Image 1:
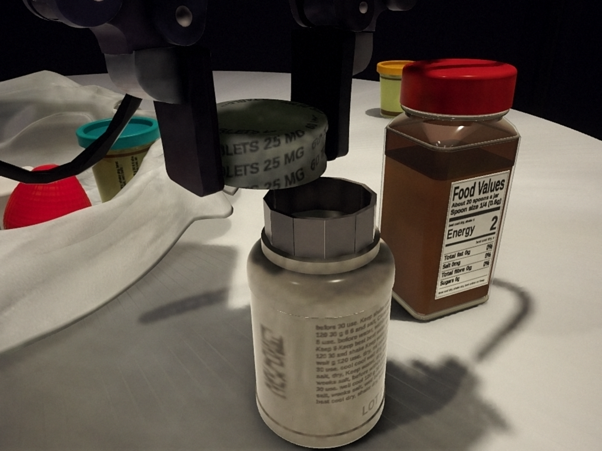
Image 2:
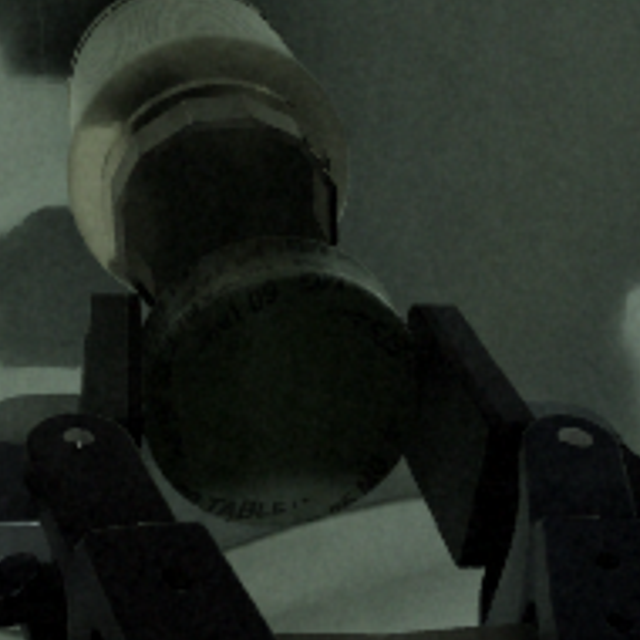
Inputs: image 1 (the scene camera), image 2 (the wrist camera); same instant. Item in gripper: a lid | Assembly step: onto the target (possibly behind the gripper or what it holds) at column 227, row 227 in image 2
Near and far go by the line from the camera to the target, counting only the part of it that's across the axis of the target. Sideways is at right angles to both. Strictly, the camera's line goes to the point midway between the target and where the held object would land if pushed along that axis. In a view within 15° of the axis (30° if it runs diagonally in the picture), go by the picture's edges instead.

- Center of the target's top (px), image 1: (320,195)
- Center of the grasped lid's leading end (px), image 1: (262,162)
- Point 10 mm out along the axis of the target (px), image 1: (320,163)
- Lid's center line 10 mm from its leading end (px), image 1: (262,131)
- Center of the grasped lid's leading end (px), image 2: (270,363)
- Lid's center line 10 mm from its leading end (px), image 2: (280,393)
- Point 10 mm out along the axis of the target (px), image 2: (236,253)
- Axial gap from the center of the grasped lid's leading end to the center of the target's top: 0.71 cm
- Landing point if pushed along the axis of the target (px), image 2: (263,342)
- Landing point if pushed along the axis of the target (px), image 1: (263,184)

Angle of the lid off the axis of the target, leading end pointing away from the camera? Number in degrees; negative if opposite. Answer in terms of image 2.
3

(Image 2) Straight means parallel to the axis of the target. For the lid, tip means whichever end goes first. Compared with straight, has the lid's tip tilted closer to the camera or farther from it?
Farther from the camera.

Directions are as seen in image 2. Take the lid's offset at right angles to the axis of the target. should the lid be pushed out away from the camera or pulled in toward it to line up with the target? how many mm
pulled in toward the camera, 19.8 mm

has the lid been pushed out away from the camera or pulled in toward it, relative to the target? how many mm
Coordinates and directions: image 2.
pushed out away from the camera, 19.8 mm

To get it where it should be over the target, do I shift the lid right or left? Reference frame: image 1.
right

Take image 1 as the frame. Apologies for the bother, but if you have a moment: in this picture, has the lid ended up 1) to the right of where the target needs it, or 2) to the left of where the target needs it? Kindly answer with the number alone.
2
